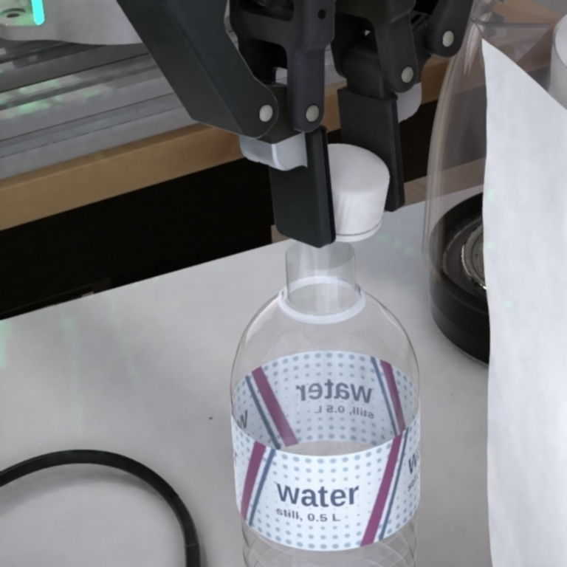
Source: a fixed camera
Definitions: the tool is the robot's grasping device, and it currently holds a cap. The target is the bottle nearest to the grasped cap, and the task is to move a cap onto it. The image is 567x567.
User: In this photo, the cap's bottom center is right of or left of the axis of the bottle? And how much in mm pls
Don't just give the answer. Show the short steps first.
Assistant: Bottom at x=337, y=214, bottle at x=319, y=252
Gap along the axis ≈ 15.1 mm
Pushed straight on, it lands at x=338, y=256
Its miss has a component of 19.1 px right
Scale that way ≈ 3.15 px/mm
Offset = 19.1 / 3.15 = 6.1 mm
=> 6.1 mm right

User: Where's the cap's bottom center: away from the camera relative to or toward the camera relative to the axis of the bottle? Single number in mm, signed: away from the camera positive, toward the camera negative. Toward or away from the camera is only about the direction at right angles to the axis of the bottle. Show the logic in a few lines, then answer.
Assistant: Bottom at x=337, y=214, bottle at x=319, y=252
Gap along the axis ≈ 15.1 mm
Pushed straight on, it lands at x=338, y=256
Its miss has a component of 4.5 px toward the camera
Scale that way ≈ 1.53 px/mm
Offset = 4.5 / 1.53 = 2.9 mm
=> -2.9

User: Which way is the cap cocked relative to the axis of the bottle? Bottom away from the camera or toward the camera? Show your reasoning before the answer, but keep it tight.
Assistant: Bottom at x=337, y=214
10 mm back along its center line: x=342, y=188
If it were straight, that would be at x=337, y=185
The difference has a component of 2.4 px toward the camera
At about 1.46 px/mm, that's 2.4 / 1.46 = 1.6 mm
Its tail end leans asin(1.6 / 10) = 9° that way, so its bottom points away from the camera
=> Away
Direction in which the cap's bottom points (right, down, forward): [-0.13, 0.76, 0.63]
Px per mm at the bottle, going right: 3.1
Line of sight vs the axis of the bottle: 61 degrees
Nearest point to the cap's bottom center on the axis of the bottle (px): x=318, y=210
